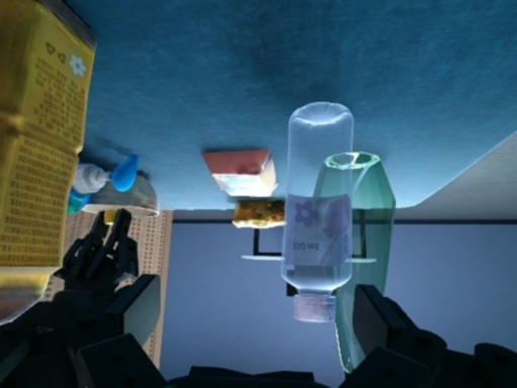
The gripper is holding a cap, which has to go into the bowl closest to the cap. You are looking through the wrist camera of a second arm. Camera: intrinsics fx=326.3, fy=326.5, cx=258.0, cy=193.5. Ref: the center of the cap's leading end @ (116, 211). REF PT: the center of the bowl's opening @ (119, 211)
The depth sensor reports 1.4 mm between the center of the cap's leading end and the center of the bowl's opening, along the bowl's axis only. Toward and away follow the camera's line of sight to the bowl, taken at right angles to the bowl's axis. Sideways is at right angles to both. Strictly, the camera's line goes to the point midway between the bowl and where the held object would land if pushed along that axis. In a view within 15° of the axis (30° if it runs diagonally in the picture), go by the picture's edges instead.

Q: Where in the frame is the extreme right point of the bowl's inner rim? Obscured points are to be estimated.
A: (157, 214)
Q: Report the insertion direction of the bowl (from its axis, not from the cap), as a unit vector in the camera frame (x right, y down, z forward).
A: [0.03, -0.98, 0.22]
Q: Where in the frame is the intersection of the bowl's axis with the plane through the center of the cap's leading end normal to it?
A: (119, 212)
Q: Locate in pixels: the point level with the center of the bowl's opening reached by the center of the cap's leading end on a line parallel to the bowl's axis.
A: (116, 210)
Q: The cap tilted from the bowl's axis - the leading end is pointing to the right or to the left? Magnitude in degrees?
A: left, 3.0°
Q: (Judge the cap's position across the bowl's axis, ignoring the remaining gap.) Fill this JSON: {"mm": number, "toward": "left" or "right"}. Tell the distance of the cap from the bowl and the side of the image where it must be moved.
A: {"mm": 4.7, "toward": "right"}
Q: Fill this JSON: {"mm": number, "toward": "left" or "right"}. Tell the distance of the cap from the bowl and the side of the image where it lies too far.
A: {"mm": 4.7, "toward": "left"}
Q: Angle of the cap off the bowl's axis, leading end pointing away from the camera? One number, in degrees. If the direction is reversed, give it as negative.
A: 2.6
